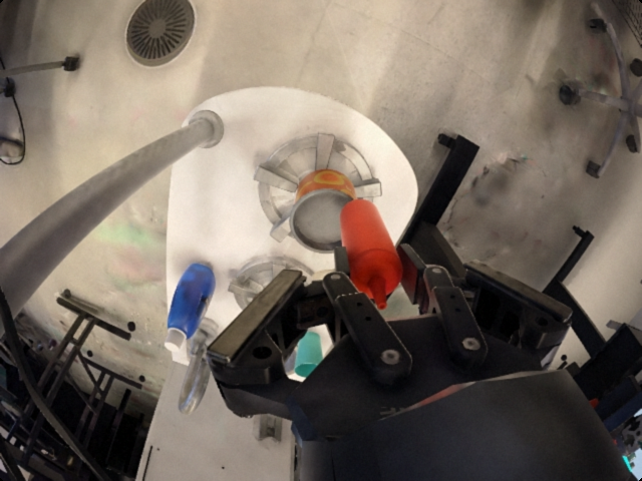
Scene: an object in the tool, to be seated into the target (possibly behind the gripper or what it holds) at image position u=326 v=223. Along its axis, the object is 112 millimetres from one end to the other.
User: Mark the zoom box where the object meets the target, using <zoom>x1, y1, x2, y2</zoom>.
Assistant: <zoom>250, 140, 480, 370</zoom>
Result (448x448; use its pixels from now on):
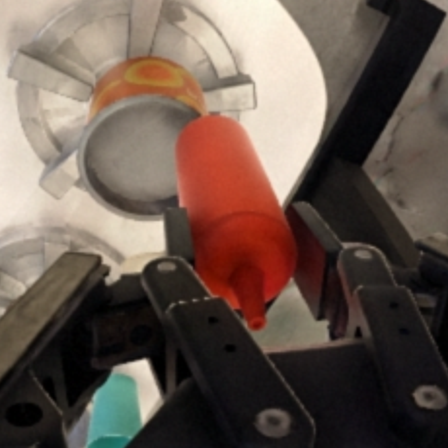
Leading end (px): (213, 150)
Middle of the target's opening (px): (148, 162)
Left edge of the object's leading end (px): (175, 156)
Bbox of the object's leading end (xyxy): [174, 113, 250, 184]
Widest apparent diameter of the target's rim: 128 px
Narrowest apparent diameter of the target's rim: 112 px
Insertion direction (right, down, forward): [-0.01, -0.54, 0.84]
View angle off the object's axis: 25°
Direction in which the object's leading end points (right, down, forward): [0.02, -0.48, 0.88]
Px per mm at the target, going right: 2.2
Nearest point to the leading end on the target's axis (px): (149, 168)
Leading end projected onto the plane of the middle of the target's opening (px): (211, 143)

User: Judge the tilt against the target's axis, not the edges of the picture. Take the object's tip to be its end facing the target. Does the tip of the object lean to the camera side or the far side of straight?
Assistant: It leans to the far side, by 5°.

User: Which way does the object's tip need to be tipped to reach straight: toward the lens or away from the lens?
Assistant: Toward the lens, by 5°.

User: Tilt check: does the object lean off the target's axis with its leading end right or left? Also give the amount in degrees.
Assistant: Right, 1°

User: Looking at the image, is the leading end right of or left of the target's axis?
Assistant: Right

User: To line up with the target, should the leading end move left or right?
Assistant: Left

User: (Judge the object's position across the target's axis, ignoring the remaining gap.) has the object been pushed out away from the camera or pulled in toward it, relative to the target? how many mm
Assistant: pulled in toward the camera, 3.9 mm
